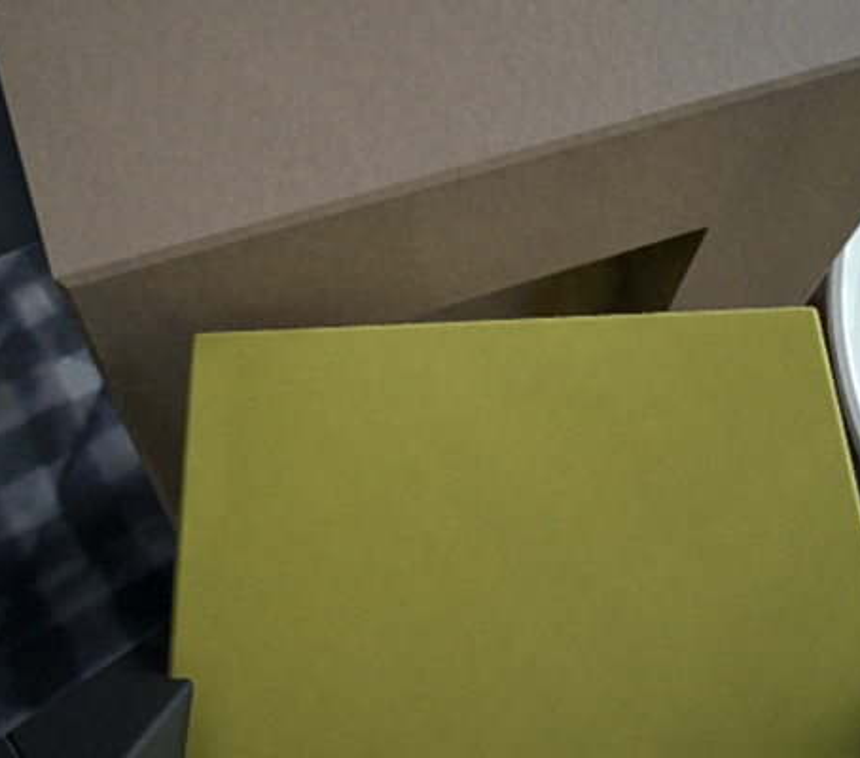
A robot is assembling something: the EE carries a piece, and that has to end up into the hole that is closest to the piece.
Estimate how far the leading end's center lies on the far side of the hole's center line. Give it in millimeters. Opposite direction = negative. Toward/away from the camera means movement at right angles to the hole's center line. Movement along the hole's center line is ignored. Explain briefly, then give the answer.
Leading end at (490, 435), hole at (460, 413)
Gap along the axis ≈ 11.4 mm
Pushed straight in, it lands at (454, 357)
Its miss has a component of 53.2 px nearer to the camera
Scale that way ≈ 3.06 px/mm
Offset = 53.2 / 3.06 = 17.4 mm
Final answer: -17.4
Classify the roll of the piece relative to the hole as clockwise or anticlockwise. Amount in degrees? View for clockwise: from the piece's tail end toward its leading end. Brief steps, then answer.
Across its leading end, its midline runs from (247, 446) to (735, 425)
Matched to the hole, that would run from (244, 438) to (729, 433)
So it's rolled about 5° anticlockwise
Final answer: 5° anticlockwise
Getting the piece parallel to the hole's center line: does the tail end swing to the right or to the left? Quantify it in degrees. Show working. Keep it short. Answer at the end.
Leading end at (490, 435)
30 mm back along its center line: (508, 696)
If it were straight, that would be at (600, 675)
The difference has a component of 92.5 px to the left
At about 9.35 px/mm, that's 92.5 / 9.35 = 9.9 mm
Its tail end leans asin(9.9 / 30) = 19° that way, so its leading end points to the right
Final answer: 19° right
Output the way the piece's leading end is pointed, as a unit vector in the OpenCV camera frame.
[-0.03, -0.91, 0.42]
